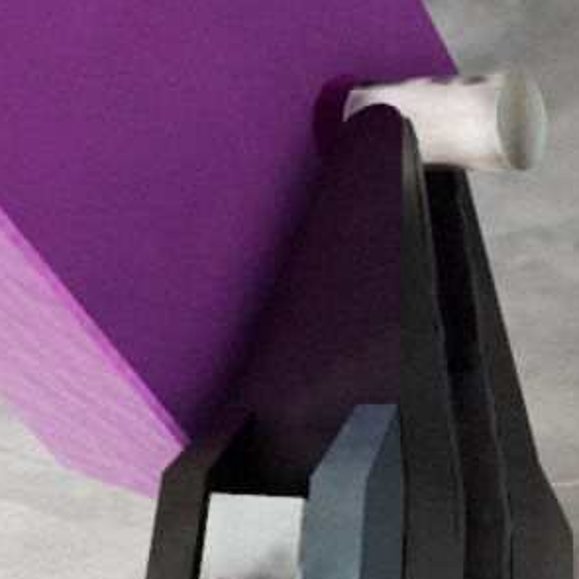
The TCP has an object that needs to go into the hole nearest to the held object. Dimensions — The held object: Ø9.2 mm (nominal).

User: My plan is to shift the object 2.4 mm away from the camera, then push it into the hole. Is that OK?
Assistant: Not yet. That move goes the wrong way. Move the object 2.4 mm towards the camera. Then push it straight in.
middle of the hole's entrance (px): (344,124)
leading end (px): (371,123)
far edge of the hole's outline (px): (375,124)
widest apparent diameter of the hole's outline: 100 px
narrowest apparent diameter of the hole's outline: 62 px
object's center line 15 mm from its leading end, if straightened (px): (498,123)
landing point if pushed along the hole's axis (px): (359,123)
